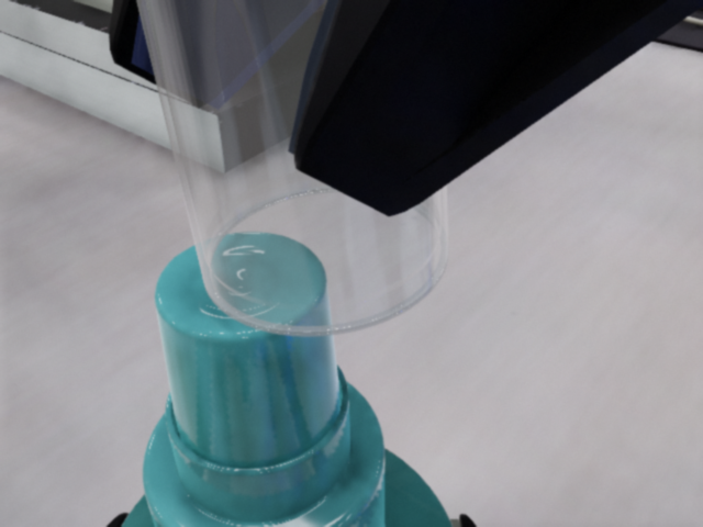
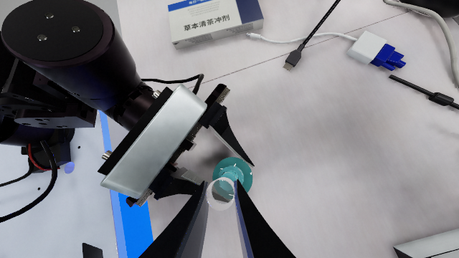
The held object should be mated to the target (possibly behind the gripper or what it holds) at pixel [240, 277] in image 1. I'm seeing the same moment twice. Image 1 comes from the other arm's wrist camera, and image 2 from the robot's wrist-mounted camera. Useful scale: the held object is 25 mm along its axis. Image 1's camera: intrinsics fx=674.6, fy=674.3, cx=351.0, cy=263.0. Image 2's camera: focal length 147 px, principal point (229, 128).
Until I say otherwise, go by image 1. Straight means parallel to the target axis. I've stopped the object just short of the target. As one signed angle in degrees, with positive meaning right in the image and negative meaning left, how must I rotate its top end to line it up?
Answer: 5°

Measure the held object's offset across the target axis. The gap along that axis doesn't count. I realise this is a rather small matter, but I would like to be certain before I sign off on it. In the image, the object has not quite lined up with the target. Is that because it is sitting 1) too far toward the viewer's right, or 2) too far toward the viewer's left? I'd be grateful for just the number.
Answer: 1

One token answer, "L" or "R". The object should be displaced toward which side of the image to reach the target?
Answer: L

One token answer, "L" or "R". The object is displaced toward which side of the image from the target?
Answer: R
